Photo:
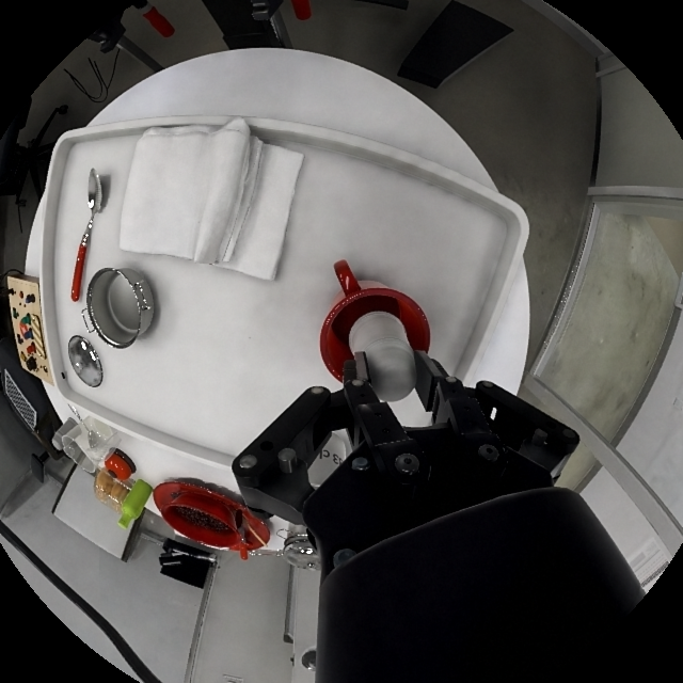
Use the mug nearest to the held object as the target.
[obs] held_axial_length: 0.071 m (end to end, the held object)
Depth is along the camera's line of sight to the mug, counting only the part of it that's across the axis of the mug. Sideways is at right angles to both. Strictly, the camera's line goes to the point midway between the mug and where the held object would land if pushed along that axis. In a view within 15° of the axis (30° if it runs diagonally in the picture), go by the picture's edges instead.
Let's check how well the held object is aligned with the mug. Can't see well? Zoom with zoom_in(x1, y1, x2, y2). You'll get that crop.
zoom_in(300, 220, 520, 440)
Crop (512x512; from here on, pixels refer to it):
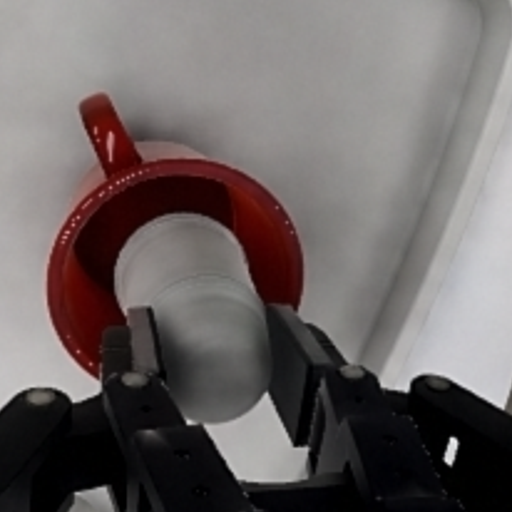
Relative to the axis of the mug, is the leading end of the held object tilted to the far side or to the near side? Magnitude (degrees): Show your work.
If it were straight, the held object would be seen about 23° from end-on
It's seen about 22° from end-on
Its rear end leans 23 - 22 = 1° to the near side, so its leading end points to the far side
=> 1° to the far side
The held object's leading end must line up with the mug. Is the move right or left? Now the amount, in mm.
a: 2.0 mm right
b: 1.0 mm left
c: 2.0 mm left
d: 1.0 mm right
c
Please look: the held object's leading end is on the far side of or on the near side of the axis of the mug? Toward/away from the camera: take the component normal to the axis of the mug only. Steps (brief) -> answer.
Leading end at (181, 277), mug at (180, 290)
Gap along the axis ≈ 2.4 mm
Pushed straight in, it lands at (180, 275)
Its miss has a component of 14.4 px to the near side
Scale that way ≈ 2.67 px/mm
Offset = 14.4 / 2.67 = 5.4 mm
=> Near side
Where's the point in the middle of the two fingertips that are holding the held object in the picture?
(204, 339)
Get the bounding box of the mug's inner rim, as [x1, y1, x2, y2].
[61, 174, 294, 391]
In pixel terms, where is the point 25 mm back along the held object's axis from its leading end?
(193, 306)
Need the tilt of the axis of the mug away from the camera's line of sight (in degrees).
24
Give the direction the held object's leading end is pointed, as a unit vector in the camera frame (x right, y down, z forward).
[-0.02, -0.36, 0.93]
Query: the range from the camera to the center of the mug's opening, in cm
22.0 cm
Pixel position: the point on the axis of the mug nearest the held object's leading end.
(181, 293)
